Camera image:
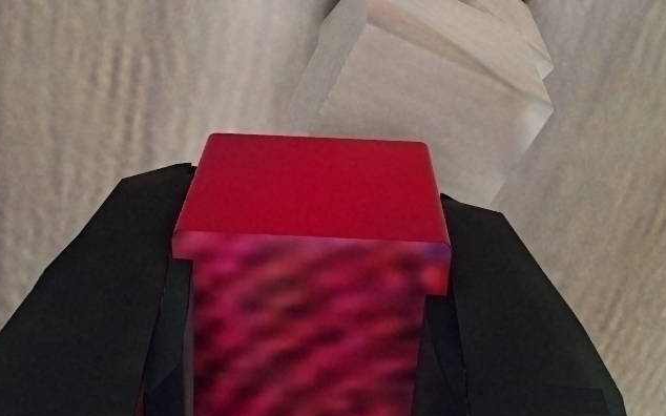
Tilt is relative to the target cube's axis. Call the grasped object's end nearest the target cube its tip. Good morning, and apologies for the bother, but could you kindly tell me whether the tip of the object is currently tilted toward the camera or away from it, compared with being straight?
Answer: Away
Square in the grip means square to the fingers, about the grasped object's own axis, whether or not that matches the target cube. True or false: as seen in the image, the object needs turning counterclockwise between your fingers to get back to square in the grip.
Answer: False
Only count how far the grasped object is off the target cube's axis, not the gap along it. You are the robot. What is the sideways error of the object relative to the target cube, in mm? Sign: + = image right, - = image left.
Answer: -14.2 mm
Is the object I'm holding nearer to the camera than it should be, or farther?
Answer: It's farther than it should be.
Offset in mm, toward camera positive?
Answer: -3.9 mm
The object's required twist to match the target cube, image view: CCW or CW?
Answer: CW
